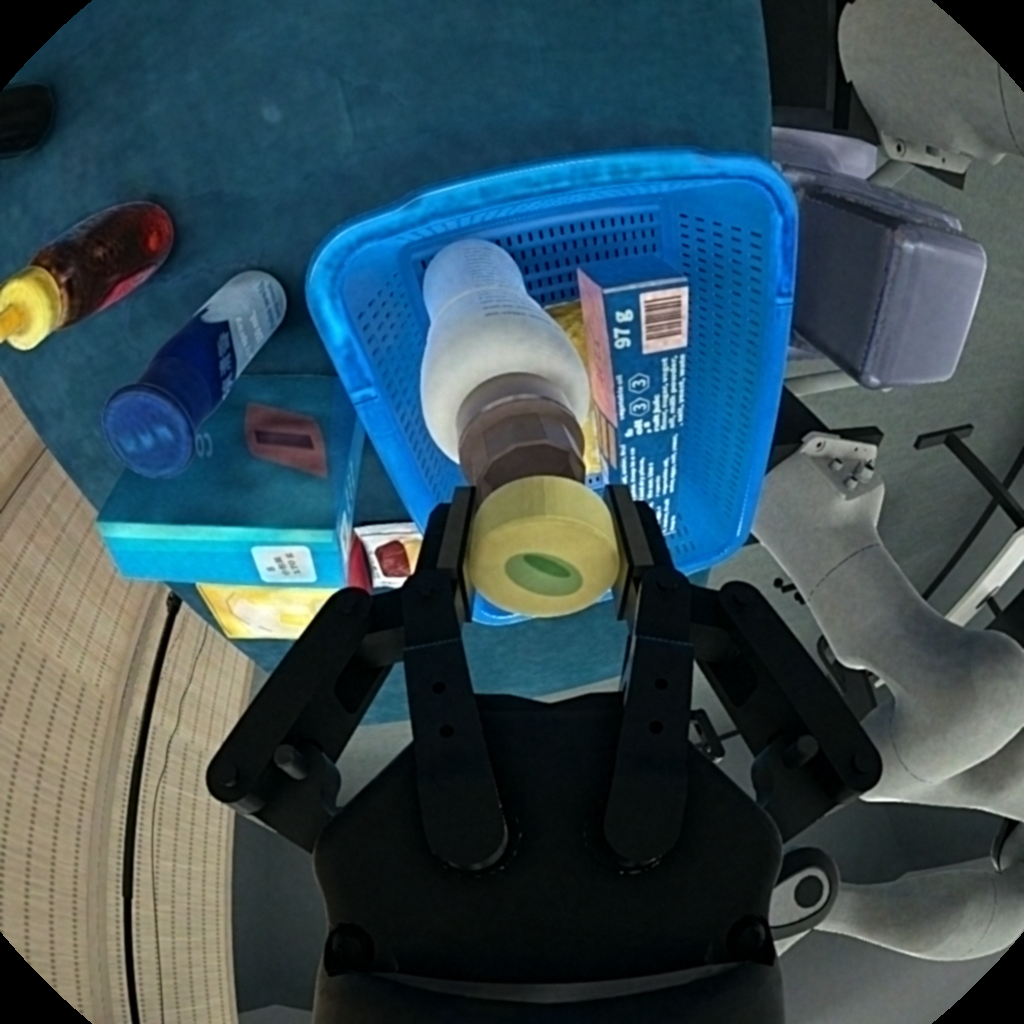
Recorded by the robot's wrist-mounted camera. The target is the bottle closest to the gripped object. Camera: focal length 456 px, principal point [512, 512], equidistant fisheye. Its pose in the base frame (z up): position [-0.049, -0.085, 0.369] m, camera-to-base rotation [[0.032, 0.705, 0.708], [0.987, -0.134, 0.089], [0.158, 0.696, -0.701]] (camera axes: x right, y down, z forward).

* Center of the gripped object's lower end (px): [542, 528]
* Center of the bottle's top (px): [532, 485]
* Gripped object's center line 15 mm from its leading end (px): [544, 567]
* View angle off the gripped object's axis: 44°
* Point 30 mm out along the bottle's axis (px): [554, 562]
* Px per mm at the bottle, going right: 3.3
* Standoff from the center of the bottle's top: 12.6 mm
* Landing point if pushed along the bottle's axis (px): [534, 499]

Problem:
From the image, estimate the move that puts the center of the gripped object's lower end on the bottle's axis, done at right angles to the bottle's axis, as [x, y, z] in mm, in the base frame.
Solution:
[-5.7, -0.7, 0.0]

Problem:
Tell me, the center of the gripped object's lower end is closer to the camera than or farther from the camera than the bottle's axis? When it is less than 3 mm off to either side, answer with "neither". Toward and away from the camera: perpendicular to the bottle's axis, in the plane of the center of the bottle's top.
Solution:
Farther

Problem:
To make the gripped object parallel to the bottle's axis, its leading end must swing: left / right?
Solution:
Left

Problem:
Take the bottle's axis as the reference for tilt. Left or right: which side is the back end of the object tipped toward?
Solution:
Left

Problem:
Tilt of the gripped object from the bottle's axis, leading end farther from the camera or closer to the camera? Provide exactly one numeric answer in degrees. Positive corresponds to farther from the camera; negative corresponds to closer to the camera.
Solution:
5

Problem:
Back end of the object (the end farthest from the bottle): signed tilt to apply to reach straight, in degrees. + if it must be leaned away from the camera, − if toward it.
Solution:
5°

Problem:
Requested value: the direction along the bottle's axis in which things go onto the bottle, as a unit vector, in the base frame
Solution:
[0.00, 0.00, -1.00]

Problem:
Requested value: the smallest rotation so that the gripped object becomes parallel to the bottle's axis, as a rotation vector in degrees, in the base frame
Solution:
[-10, 3, 0]
